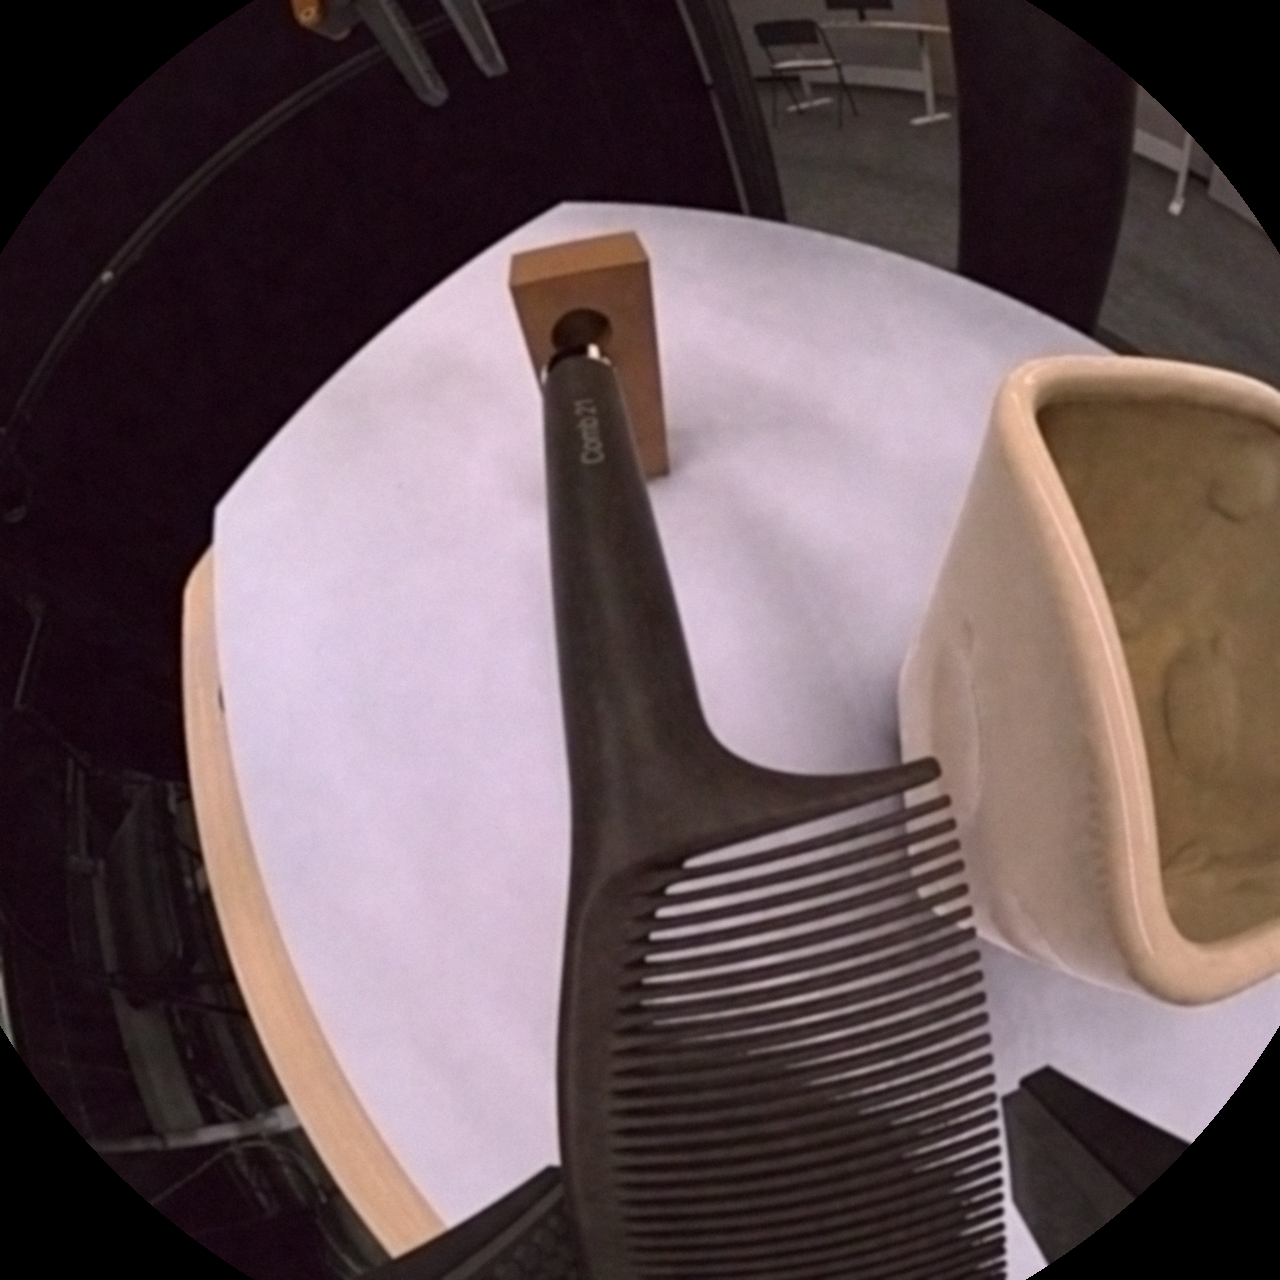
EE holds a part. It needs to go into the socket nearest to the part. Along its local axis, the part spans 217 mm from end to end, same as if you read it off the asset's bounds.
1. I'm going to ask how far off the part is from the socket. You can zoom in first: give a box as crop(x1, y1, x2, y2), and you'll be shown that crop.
crop(350, 180, 840, 670)
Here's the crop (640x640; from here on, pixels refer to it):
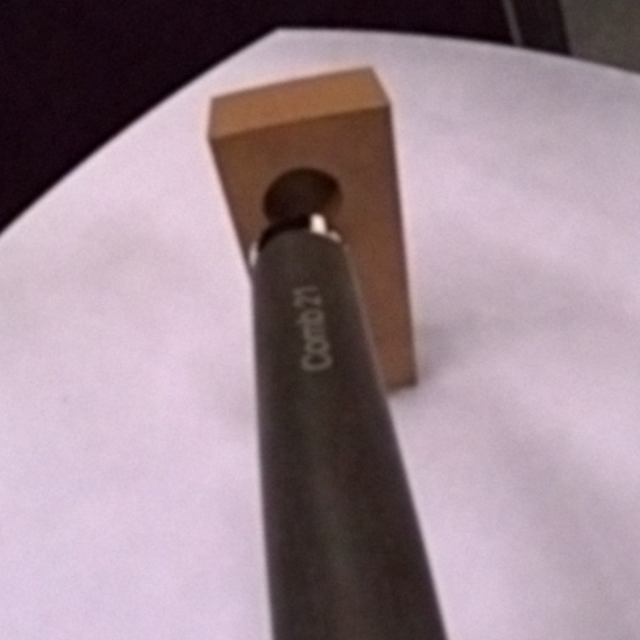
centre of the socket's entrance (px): (302, 202)
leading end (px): (298, 252)
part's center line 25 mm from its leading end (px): (308, 320)
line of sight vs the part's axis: 28 degrees
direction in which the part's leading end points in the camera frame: [-0.16, -0.84, 0.52]
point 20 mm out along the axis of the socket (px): (309, 244)
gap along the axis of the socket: 33.6 mm
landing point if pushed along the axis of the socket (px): (288, 178)
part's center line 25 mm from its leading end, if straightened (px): (309, 329)

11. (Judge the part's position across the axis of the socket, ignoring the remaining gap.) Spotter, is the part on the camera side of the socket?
Yes

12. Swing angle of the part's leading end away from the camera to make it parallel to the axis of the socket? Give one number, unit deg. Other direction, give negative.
-5
